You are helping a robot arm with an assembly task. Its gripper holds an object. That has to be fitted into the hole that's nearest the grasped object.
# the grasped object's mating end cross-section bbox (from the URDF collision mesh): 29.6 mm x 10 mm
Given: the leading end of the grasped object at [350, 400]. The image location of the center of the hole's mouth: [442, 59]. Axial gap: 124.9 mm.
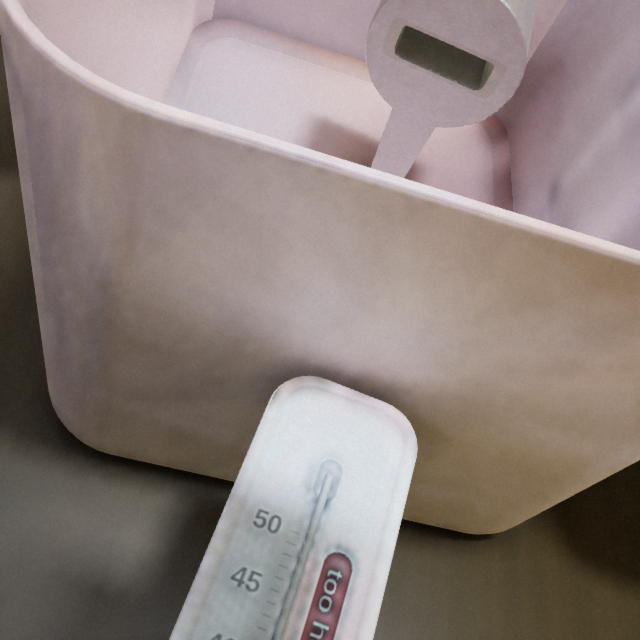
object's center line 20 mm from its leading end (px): [321, 488]
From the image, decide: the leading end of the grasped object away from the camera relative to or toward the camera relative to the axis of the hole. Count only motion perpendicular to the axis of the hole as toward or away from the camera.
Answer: away
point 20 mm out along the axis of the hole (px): [431, 95]
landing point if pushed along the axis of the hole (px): [452, 69]
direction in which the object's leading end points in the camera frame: [0.29, -0.73, 0.62]
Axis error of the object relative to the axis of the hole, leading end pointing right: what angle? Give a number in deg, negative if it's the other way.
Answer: 1
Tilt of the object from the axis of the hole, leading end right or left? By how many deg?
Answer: right, 1°
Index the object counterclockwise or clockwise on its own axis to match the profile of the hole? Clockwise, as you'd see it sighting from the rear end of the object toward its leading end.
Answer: clockwise
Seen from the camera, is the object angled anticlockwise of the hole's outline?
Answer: Yes
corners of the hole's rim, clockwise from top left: [404, 23], [496, 64], [479, 93], [391, 54]
